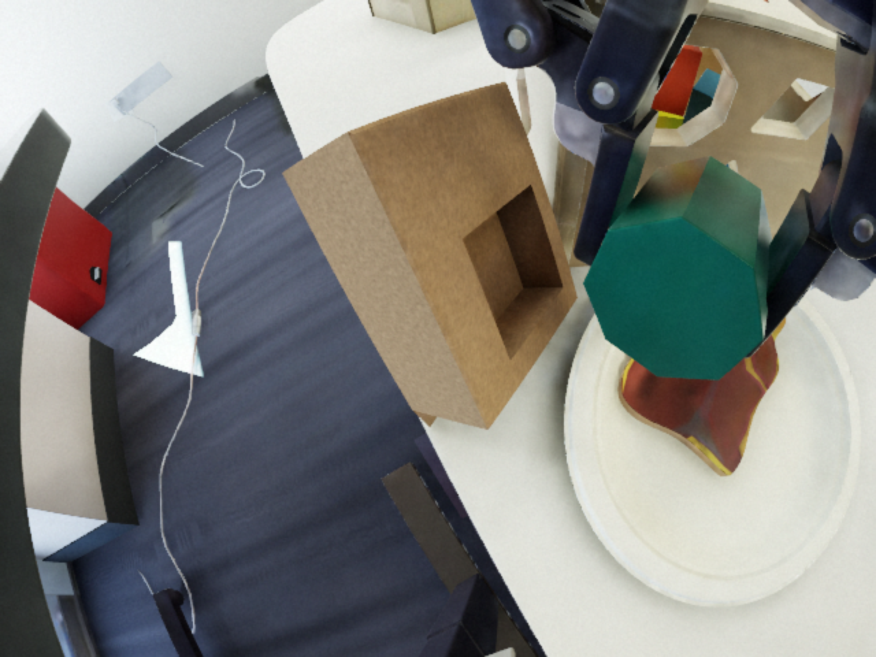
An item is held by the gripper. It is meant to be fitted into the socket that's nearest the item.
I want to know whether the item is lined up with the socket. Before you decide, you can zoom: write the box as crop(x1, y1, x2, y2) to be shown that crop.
crop(440, 110, 870, 540)
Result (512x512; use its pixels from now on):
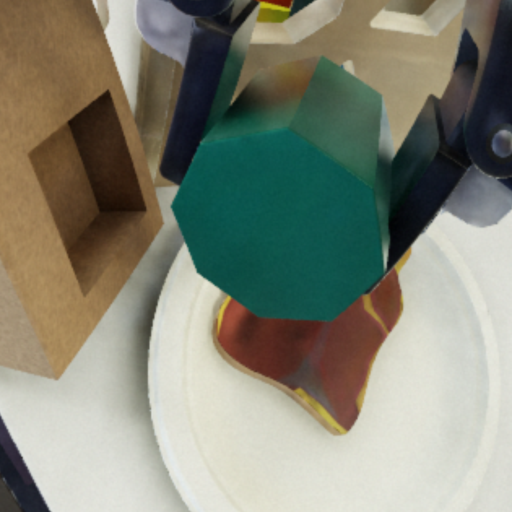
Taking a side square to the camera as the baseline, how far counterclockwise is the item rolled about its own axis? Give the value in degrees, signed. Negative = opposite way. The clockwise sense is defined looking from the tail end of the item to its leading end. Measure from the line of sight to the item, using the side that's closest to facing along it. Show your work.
Across its leading end, its midline runs from [205, 151] to [231, 224]
Square to the camera, that would run from [213, 146] to [224, 231]
So it's rolled about 27° counterclockwise
Final answer: 27
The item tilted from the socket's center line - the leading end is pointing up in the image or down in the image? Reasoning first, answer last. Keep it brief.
Leading end at [219, 189]
30 mm back along its center line: [350, 175]
If it were straight, that would be at [353, 187]
The difference has a component of 12.3 px up in the image
At about 5.2 px/mm, that's 12.3 / 5.2 = 2.4 mm
Its tail end leans asin(2.4 / 30) = 5° that way, so its leading end points down in the image
Final answer: Down
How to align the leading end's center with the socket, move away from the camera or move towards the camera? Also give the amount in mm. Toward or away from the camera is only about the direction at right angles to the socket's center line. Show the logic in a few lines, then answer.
Leading end at [219, 189], socket at [98, 187]
Gap along the axis ≈ 32.5 mm
Pushed straight in, it lands at [96, 193]
Its miss has a component of 2.4 px towards the camera
Scale that way ≈ 2.06 px/mm
Offset = 2.4 / 2.06 = 1.2 mm
Final answer: 1.2 mm away
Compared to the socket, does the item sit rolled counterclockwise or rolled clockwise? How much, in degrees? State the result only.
1 degree counterclockwise
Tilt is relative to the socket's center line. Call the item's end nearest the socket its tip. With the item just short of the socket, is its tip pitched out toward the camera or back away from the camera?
Back away from the camera
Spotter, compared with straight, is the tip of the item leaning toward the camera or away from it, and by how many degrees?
Away from the camera, 10°
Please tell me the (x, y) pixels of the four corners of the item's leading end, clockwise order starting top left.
[232, 115], [256, 181], [198, 279], [166, 200]
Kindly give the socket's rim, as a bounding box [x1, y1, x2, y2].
[27, 88, 147, 298]
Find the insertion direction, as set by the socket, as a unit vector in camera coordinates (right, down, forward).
[-0.72, -0.04, 0.69]
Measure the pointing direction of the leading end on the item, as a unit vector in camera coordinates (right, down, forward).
[-0.58, 0.01, 0.81]
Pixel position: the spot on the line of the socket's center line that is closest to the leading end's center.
[220, 182]
